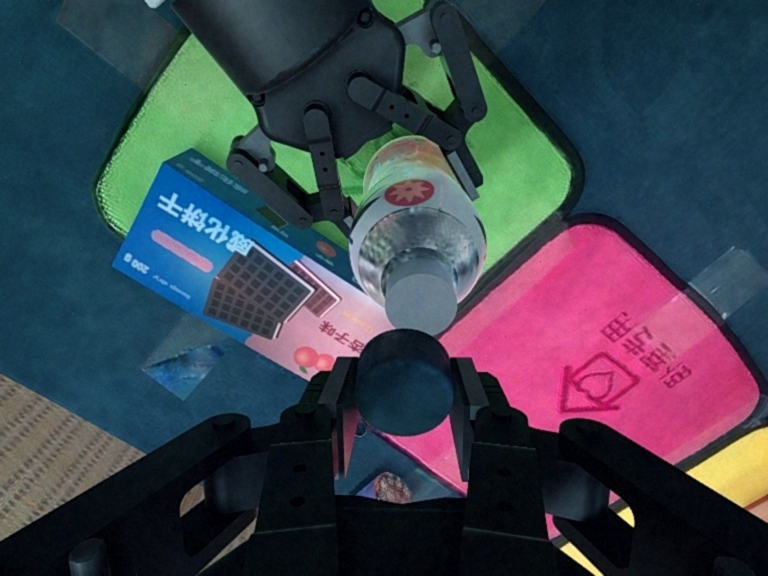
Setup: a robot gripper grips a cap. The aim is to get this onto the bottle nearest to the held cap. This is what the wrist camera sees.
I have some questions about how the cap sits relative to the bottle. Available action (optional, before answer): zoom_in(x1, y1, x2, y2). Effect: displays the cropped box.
zoom_in(300, 230, 530, 460)
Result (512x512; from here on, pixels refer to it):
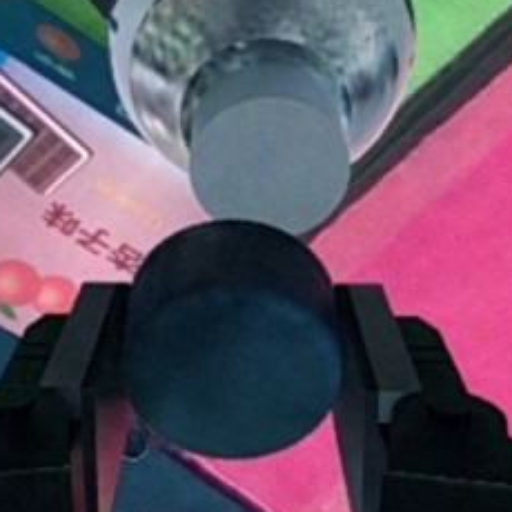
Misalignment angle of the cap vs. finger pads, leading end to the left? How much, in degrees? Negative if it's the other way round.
0
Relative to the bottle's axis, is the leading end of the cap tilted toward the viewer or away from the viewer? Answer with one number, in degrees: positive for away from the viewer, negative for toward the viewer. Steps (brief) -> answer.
Leading end at [231, 306]
10 mm back along its center line: [231, 347]
If it were straight, that would be at [232, 346]
The difference has a component of 0.3 px away from the viewer
At about 5.63 px/mm, that's 0.3 / 5.63 = 0.1 mm
Its rear end leans asin(0.1 / 10) = 1° that way, so its leading end points toward the viewer
Answer: -1
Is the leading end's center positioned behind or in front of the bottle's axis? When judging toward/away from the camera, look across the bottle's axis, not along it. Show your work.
Leading end at [231, 306], bottle at [269, 171]
Gap along the axis ≈ 22.4 mm
Pushed straight on, it lands at [231, 230]
Its miss has a component of 57.9 px away from the viewer
Scale that way ≈ 5.14 px/mm
Offset = 57.9 / 5.14 = 11.3 mm
Answer: Behind
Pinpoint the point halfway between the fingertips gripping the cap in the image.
[231, 361]
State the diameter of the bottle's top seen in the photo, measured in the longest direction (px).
161
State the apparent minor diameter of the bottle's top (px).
142
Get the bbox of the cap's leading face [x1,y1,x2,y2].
[128, 216, 336, 388]
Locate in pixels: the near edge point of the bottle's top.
[267, 97]
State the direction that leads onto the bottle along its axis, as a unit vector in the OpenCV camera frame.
[0.04, -0.43, 0.90]
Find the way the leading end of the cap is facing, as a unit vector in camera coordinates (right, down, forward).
[0.05, -0.44, 0.90]
